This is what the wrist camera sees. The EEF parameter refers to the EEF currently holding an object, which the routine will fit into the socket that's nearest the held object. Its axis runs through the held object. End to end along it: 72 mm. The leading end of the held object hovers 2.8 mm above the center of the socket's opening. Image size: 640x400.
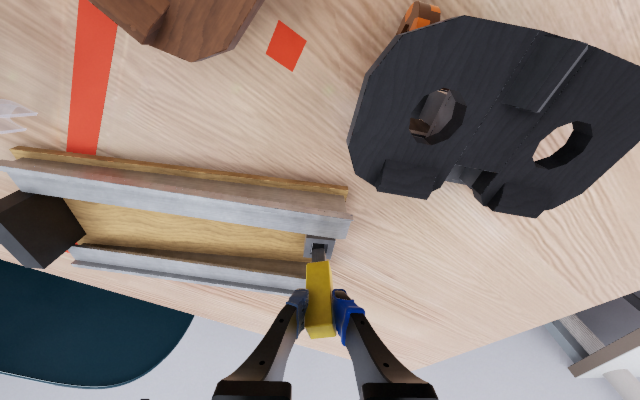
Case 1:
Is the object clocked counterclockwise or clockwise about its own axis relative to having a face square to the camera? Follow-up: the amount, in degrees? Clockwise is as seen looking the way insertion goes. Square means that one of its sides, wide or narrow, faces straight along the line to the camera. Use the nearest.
Unclear from this view: somewhere between 2° counterclockwise and 30° counterclockwise. I'd look again from closer, or from another side.
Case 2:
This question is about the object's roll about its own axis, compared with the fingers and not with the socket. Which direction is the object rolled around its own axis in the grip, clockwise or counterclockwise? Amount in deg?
Hard to tell from this view: probably between 5° counterclockwise and 33° counterclockwise. A closer look or another angle would help.
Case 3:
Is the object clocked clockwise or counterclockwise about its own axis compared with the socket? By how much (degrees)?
Unclear from this view: somewhere between 8° counterclockwise and 37° counterclockwise. A closer look or another angle would help.
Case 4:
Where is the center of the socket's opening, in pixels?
(318, 249)
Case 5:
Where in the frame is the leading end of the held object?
(319, 251)
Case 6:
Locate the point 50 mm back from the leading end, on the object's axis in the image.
(320, 302)
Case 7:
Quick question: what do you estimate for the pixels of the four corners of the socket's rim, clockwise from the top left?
(312, 243), (327, 244), (325, 255), (310, 253)
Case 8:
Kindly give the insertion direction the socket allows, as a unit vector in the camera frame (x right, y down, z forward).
[-0.01, -0.59, 0.81]
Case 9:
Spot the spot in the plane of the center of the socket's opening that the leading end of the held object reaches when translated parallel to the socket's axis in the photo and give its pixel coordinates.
(319, 249)
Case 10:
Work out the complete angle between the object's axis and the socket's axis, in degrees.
1°
